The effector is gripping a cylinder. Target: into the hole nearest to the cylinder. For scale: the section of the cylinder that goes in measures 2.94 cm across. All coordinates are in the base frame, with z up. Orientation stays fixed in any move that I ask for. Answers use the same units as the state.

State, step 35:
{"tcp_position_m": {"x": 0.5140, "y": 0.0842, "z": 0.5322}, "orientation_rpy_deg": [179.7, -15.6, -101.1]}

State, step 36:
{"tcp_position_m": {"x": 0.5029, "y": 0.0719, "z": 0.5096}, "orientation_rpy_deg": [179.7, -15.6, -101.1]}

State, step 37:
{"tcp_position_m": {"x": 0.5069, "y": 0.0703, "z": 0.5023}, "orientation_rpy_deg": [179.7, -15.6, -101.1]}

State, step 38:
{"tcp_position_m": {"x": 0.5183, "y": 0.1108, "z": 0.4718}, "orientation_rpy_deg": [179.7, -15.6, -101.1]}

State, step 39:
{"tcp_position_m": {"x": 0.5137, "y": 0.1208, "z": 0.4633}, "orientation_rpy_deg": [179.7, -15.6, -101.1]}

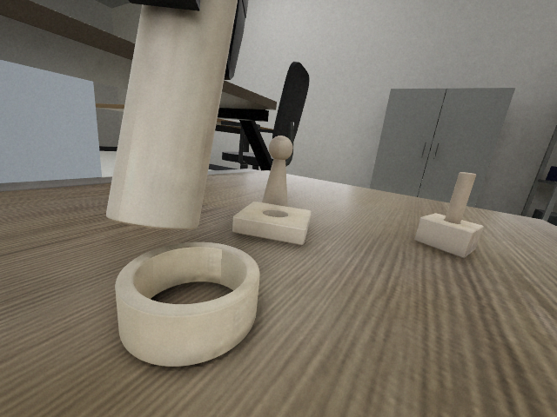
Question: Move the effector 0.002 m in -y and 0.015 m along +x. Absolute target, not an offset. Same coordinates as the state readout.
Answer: {"x": 0.5287, "y": 0.1188, "z": 0.4633}

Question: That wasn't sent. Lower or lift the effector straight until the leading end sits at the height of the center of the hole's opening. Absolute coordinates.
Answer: {"x": 0.5137, "y": 0.1208, "z": 0.4548}

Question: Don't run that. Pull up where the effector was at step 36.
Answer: {"x": 0.5029, "y": 0.0719, "z": 0.5096}
